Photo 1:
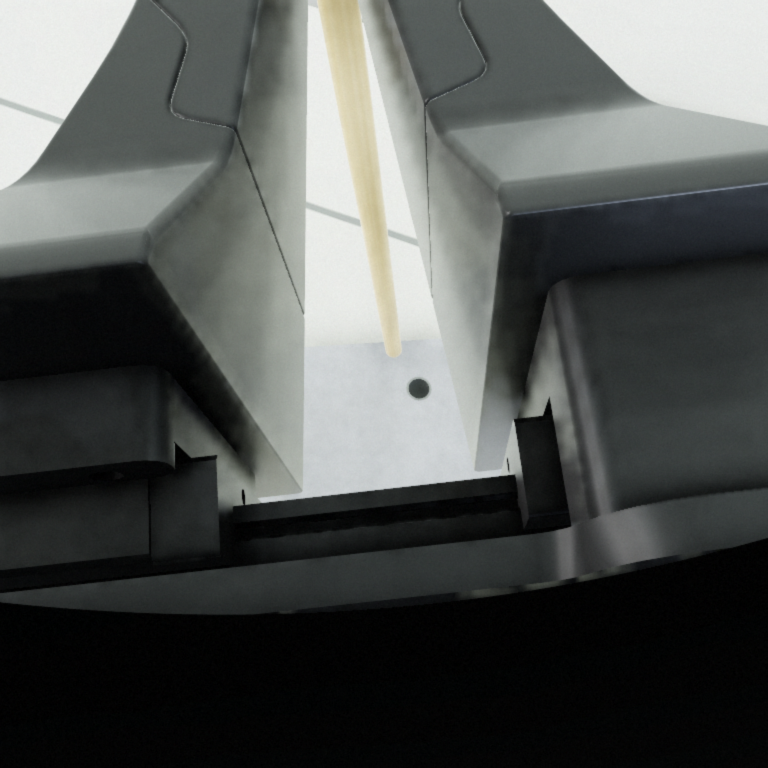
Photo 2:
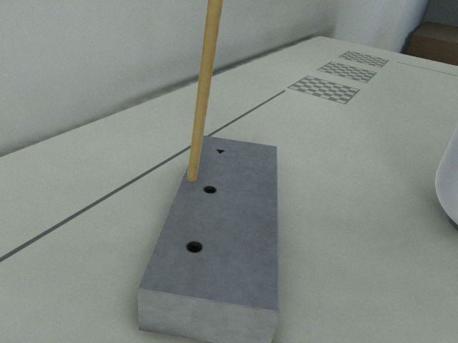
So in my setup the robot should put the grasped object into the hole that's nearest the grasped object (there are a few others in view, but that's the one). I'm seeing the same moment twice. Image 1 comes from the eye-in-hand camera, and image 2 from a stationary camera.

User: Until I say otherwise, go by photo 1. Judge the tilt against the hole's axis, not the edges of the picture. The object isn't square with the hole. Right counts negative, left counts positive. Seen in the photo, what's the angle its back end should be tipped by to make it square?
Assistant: -6°
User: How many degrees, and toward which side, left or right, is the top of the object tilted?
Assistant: 6 degrees, left
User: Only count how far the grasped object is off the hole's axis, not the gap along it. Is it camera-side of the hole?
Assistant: No.
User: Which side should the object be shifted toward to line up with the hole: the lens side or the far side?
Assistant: the lens side
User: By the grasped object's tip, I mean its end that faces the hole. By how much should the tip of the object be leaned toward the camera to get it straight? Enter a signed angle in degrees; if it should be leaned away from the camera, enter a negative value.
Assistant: 7°
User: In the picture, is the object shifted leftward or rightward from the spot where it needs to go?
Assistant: It's shifted leftward.
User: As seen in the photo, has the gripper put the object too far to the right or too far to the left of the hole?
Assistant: It has put it too far to the left.
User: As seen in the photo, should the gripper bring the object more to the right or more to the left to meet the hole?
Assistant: It should bring it more to the right.
